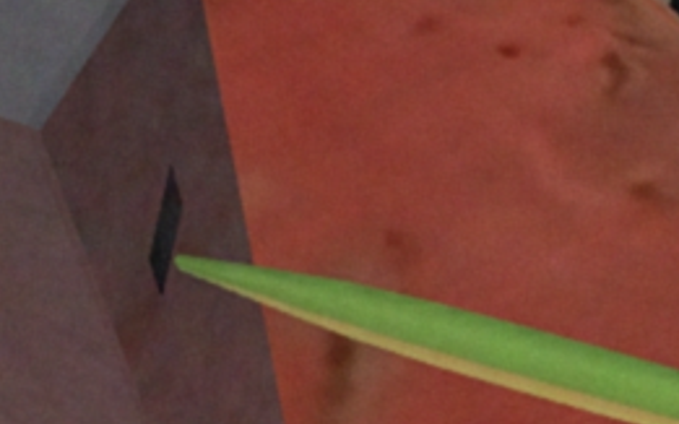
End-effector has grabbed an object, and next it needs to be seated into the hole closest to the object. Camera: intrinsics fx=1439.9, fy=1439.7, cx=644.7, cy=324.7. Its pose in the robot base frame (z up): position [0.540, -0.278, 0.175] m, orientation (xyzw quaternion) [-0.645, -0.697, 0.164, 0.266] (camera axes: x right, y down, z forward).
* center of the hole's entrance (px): (166, 232)
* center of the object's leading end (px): (174, 260)
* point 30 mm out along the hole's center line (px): (603, 378)
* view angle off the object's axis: 66°
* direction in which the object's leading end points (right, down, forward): [-0.96, -0.27, 0.10]
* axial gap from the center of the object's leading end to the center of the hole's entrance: 0.4 mm
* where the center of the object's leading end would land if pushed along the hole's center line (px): (167, 258)
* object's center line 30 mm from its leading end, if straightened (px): (603, 403)
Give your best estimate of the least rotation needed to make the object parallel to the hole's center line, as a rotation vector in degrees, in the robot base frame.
[-4, 1, 0]
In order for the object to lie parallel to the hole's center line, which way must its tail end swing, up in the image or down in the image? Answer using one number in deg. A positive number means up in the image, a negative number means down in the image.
-3
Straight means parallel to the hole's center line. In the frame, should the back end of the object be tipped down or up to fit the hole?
down
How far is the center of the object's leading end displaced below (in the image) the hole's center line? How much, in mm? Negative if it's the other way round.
1.6
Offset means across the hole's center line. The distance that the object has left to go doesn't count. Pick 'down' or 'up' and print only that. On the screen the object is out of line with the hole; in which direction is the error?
down
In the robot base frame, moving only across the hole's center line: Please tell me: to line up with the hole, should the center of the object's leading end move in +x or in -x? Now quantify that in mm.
-x, 0.3 mm
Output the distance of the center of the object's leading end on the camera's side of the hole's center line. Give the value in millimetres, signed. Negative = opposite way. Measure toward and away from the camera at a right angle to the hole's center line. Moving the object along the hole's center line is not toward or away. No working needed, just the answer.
-1.8
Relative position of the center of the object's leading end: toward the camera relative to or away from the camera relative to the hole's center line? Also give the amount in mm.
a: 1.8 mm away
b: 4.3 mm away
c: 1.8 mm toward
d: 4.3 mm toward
a
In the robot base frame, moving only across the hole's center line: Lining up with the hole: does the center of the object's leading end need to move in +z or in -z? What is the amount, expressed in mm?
+z, 2.4 mm
